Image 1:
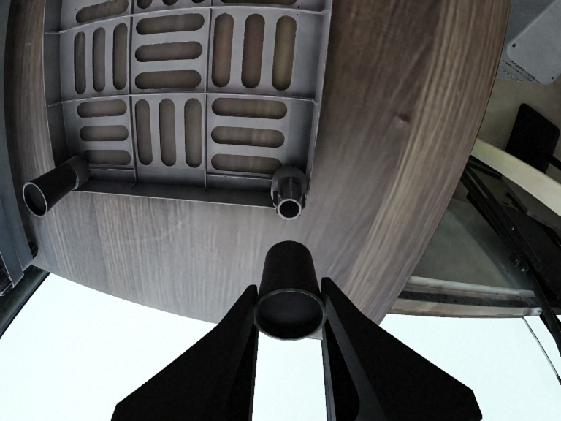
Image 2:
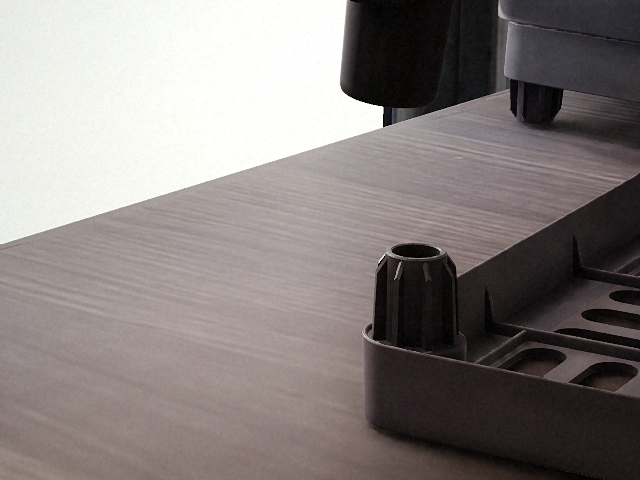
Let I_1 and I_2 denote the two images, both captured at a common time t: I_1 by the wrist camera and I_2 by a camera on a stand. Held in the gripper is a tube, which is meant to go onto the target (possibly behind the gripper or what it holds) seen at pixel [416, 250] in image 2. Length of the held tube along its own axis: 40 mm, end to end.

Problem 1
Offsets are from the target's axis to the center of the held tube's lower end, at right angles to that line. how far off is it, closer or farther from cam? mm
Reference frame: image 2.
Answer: farther, 4 mm
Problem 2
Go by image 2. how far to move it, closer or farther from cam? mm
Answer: closer, 4 mm
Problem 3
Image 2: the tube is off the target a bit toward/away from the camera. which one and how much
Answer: away, 4 mm
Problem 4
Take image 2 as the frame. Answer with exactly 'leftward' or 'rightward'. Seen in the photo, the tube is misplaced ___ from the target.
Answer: leftward
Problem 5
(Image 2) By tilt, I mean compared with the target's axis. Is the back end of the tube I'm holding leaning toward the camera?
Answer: Yes.
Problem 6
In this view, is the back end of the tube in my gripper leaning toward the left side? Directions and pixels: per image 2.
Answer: No
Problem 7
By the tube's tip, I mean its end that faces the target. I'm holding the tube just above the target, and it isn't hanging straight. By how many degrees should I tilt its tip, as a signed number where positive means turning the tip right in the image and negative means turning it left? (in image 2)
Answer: 6°
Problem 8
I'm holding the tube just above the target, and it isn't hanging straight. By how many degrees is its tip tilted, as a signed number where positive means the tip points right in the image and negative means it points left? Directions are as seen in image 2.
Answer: -6°
